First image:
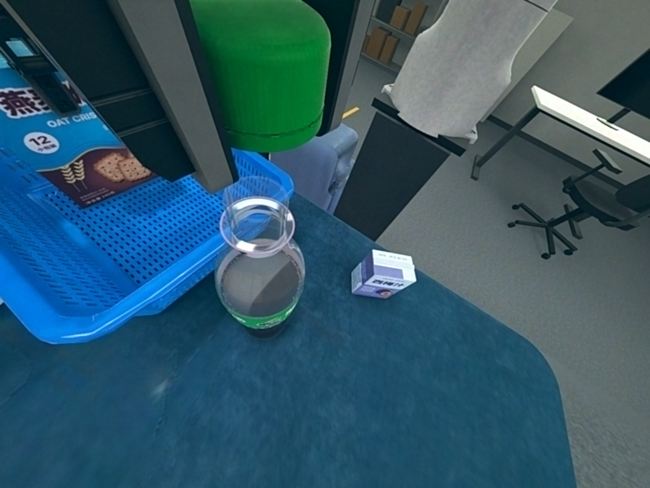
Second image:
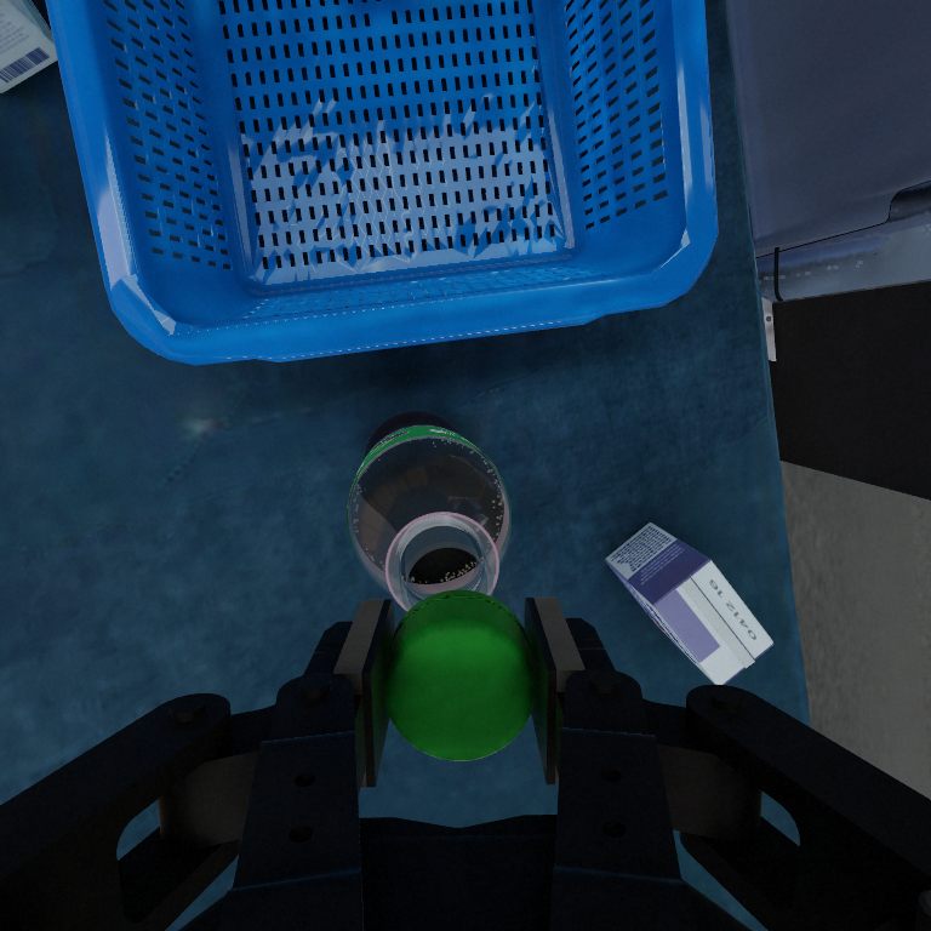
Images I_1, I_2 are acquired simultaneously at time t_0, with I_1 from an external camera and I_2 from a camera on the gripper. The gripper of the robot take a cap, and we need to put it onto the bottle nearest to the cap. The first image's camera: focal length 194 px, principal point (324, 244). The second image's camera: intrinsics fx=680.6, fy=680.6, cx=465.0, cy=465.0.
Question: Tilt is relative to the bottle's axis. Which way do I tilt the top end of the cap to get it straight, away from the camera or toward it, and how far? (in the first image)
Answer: Away from the camera, 3 degrees

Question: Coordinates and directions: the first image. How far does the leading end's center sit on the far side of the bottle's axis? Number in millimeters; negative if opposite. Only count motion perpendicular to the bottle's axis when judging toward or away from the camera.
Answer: -3.3

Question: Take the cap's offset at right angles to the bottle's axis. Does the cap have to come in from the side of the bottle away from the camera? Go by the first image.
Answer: No

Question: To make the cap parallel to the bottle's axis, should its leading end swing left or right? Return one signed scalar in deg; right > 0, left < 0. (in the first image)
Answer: -5

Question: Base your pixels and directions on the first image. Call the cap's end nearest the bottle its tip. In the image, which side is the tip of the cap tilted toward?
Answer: Right

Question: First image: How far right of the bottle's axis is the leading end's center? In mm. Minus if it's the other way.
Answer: +2.3

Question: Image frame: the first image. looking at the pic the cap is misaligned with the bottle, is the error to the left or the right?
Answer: to the right
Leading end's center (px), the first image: (260, 110)
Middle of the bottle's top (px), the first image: (257, 197)
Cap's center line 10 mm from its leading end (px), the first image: (254, 58)
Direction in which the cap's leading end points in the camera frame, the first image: [-0.17, 0.45, 0.88]
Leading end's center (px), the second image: (459, 656)
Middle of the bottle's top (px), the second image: (447, 587)
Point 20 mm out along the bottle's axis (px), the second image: (454, 615)
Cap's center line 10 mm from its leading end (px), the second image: (459, 678)
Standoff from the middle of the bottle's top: 33.9 mm
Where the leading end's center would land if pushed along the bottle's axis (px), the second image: (447, 601)
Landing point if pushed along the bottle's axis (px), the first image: (263, 203)

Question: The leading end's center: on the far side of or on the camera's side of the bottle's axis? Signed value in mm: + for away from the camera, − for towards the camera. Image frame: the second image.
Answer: +3.9

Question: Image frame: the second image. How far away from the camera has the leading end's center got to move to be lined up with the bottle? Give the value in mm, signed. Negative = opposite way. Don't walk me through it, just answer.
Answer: -3.9
